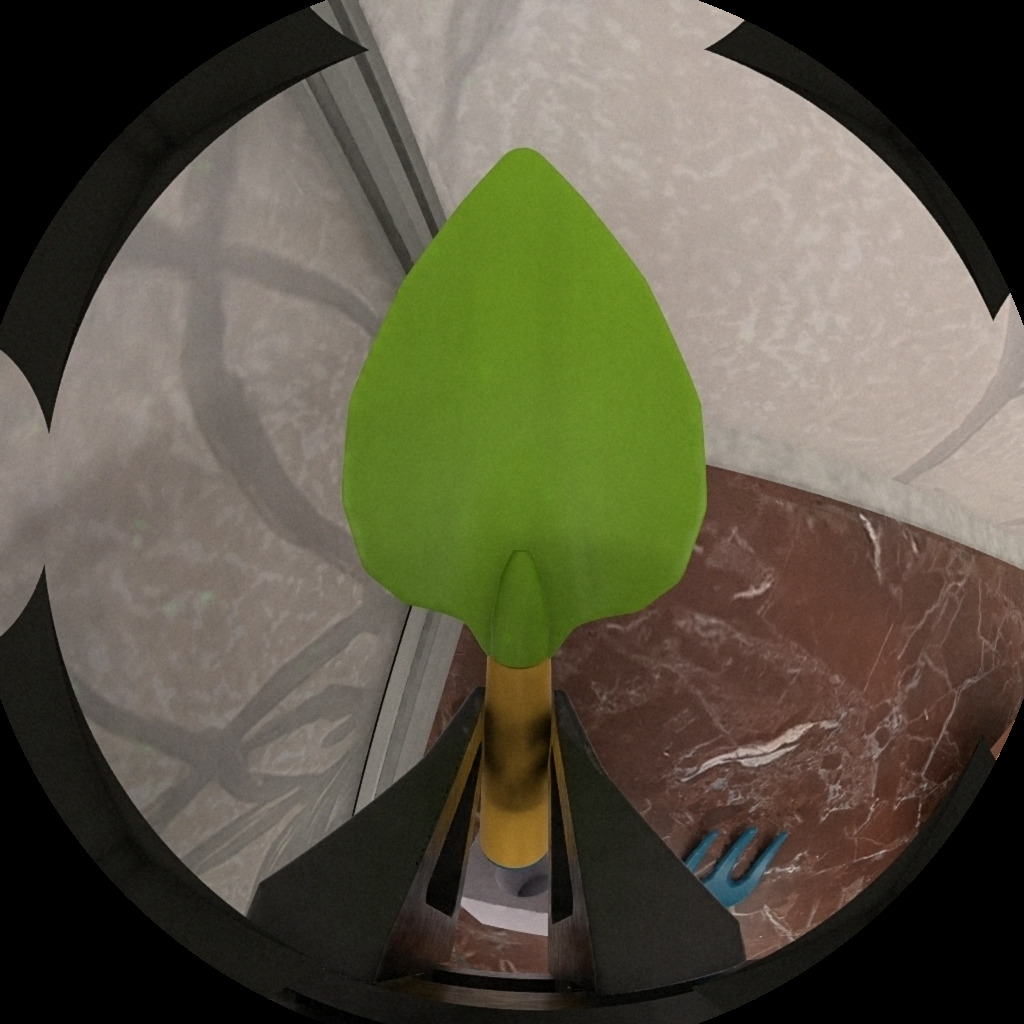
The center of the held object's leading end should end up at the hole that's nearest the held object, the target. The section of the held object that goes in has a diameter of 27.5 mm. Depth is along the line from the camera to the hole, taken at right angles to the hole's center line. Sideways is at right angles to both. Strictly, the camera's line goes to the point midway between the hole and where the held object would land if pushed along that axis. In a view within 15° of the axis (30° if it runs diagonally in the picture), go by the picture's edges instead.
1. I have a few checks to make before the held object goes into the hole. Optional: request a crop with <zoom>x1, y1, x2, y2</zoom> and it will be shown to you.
<zoom>250, 690, 580, 1020</zoom>
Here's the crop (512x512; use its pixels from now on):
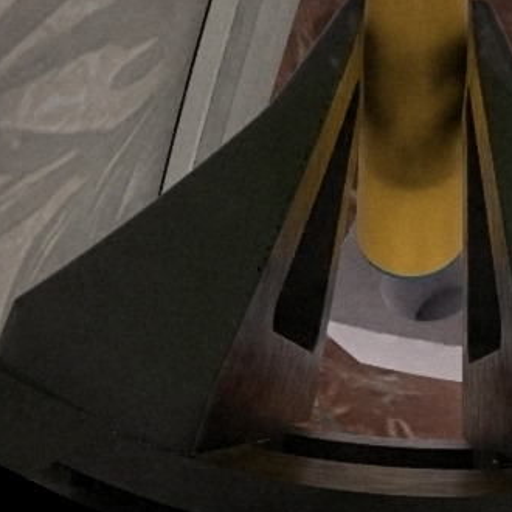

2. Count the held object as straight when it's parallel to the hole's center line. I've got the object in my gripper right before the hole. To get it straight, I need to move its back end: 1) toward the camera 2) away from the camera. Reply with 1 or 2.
2

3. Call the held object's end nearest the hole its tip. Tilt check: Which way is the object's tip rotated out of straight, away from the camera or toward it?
The tip is rotated 10° away from the camera.

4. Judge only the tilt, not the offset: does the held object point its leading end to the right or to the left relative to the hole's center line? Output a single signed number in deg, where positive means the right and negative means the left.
-11

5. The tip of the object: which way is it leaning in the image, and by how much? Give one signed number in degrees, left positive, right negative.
11°

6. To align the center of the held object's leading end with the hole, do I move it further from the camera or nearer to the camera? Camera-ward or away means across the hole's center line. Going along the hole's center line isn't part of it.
Nearer

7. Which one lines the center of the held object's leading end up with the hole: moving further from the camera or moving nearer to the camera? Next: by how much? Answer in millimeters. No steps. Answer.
3.1 mm nearer
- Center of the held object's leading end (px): (410, 239)
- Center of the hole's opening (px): (429, 279)
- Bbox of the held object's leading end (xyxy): [360, 200, 462, 281]
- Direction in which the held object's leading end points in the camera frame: [0.00, 0.97, 0.26]
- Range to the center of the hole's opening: 18.9 cm
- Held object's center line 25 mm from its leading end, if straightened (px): (384, 193)
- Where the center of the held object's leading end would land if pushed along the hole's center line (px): (429, 270)
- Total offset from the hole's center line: 3.4 mm
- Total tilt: 15°
